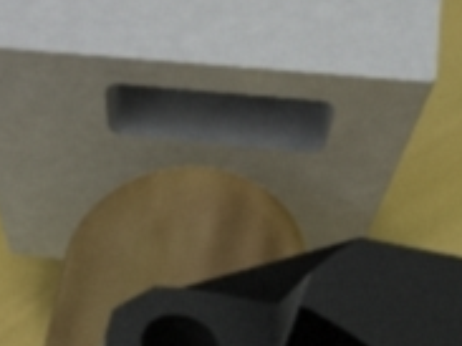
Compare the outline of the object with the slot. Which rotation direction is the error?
Counterclockwise
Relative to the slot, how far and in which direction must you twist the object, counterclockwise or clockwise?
Twist it 2° clockwise.
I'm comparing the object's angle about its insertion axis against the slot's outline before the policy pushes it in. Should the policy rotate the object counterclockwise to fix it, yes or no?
No.
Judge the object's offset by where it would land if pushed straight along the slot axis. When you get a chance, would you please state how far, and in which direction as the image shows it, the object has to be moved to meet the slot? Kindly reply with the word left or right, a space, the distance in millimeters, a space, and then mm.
right 1.1 mm
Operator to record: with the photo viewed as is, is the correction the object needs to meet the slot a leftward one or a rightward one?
Rightward
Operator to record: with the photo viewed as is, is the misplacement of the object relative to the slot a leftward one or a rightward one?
Leftward
